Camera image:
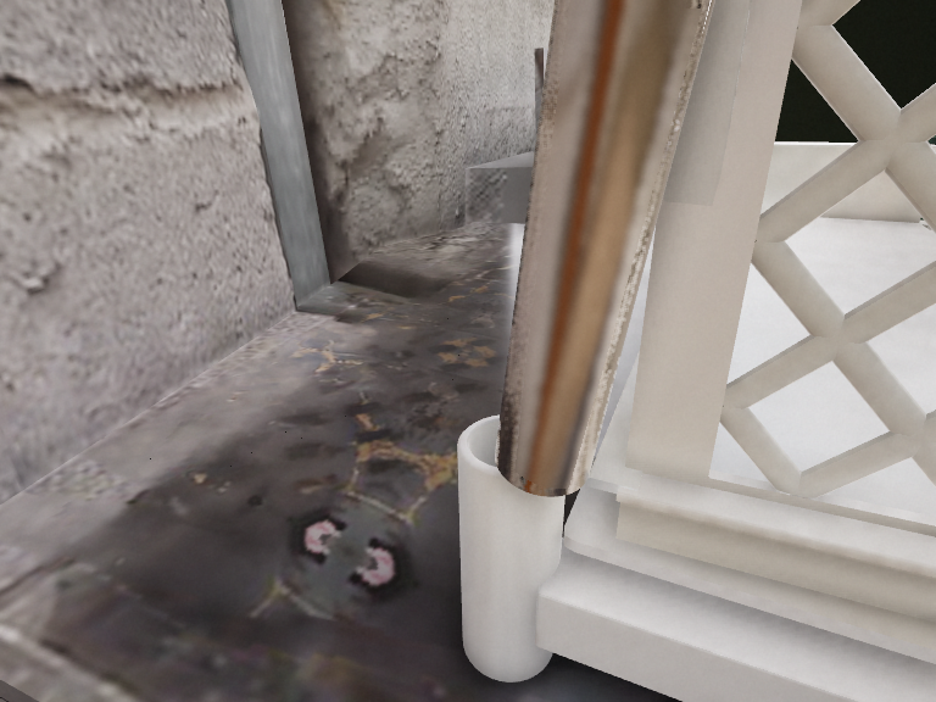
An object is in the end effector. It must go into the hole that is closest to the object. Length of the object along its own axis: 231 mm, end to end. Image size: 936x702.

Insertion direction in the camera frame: [0.01, 0.91, 0.41]
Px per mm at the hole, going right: 5.5
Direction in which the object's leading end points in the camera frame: [-0.07, 0.84, 0.54]
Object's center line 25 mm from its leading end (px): (567, 329)
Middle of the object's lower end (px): (541, 460)
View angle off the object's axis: 47 deg
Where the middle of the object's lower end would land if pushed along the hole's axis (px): (541, 476)
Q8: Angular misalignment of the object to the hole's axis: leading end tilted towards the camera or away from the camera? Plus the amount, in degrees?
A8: 8 deg away
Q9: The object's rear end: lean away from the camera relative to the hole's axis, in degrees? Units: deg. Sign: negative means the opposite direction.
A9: -8
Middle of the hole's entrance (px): (512, 441)
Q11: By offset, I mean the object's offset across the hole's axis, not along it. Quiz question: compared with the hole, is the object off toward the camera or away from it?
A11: Toward it
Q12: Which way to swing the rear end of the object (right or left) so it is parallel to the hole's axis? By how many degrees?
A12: 6 deg left
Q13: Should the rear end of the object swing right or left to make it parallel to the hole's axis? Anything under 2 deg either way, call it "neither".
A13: Left
